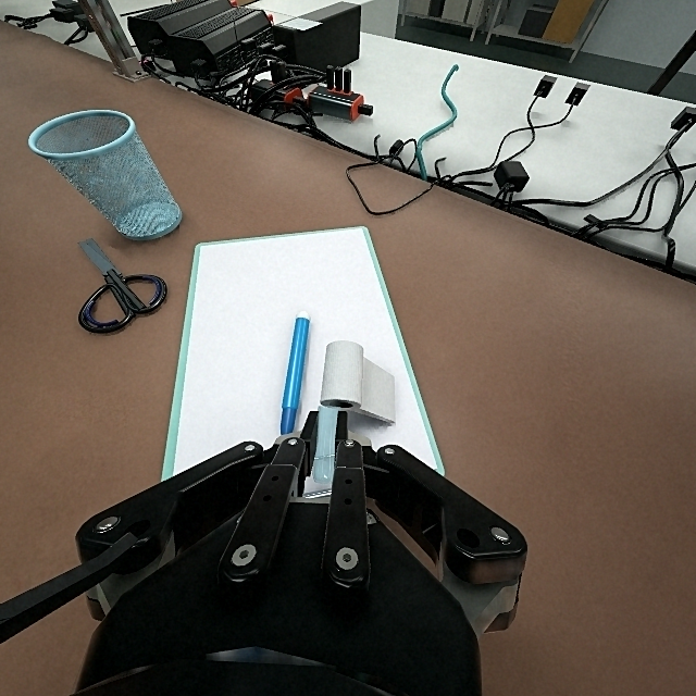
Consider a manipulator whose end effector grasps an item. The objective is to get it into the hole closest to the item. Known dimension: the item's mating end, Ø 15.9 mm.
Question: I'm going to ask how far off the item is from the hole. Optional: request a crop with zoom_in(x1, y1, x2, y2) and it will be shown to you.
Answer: zoom_in(260, 370, 400, 510)
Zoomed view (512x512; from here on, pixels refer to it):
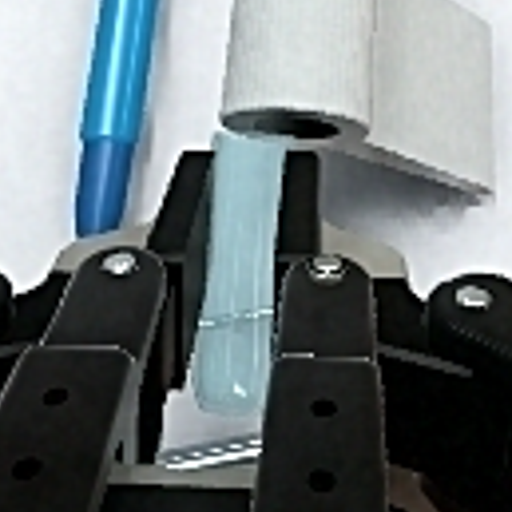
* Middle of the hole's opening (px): (295, 128)
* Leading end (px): (255, 136)
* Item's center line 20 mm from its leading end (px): (247, 251)
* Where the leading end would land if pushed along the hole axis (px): (256, 125)
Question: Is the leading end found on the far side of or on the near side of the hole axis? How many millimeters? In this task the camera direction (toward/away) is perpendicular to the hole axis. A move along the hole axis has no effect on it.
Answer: Unclear from this view: somewhere between 8 mm to the near side and 6 mm to the far side. A closer look or another angle would help.
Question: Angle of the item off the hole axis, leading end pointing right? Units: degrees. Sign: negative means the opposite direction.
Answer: -2
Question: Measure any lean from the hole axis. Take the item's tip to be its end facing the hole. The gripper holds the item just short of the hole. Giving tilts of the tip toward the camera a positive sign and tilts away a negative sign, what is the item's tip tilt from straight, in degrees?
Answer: +8°
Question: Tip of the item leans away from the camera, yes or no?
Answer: No
